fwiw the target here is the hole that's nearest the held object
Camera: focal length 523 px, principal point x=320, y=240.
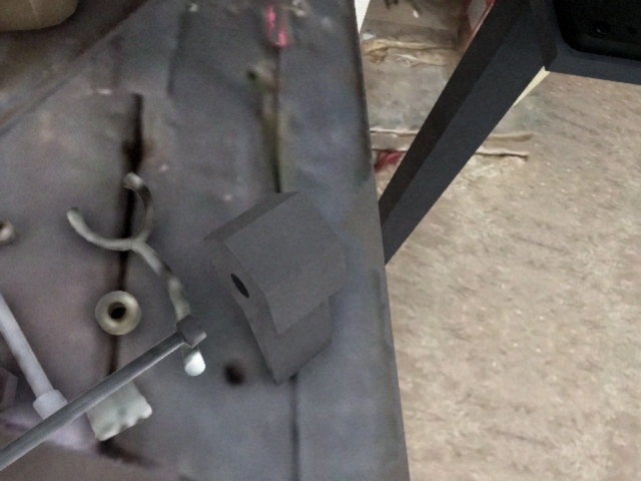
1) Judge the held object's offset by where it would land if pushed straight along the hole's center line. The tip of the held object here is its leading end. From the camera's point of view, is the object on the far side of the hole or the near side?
The near side
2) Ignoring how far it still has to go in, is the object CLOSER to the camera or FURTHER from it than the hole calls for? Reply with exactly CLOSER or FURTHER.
CLOSER
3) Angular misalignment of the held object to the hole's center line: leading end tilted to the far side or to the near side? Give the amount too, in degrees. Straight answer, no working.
2° to the far side
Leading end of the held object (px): x=197, y=324
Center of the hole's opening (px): x=239, y=285
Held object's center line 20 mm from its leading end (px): x=126, y=374
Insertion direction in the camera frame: [0.75, -0.53, 0.40]
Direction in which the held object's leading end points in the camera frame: [0.74, -0.52, 0.44]
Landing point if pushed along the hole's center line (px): x=249, y=287
